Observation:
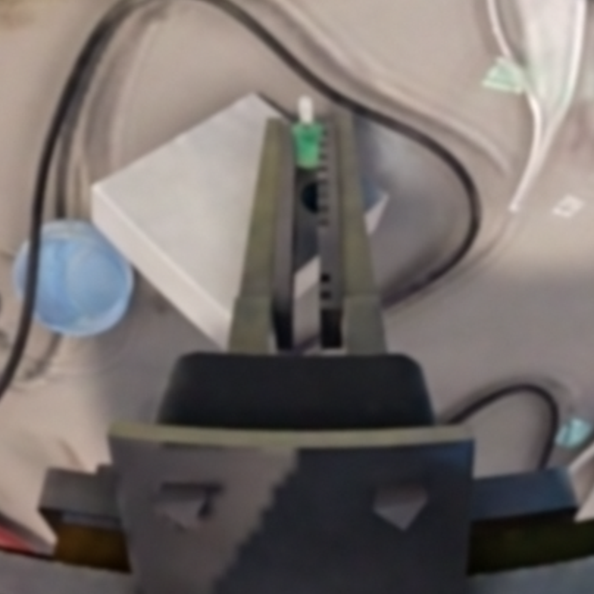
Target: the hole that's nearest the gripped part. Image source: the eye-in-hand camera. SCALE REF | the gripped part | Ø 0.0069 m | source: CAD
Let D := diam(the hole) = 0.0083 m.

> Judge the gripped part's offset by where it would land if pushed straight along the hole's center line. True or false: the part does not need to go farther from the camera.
True
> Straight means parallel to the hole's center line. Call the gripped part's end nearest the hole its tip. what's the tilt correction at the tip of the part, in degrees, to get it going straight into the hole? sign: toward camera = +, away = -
-7°
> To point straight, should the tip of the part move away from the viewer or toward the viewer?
away
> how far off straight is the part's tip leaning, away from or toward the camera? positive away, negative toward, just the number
-7°
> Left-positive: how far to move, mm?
-5.3 mm
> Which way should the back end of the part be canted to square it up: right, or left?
It should be canted right.
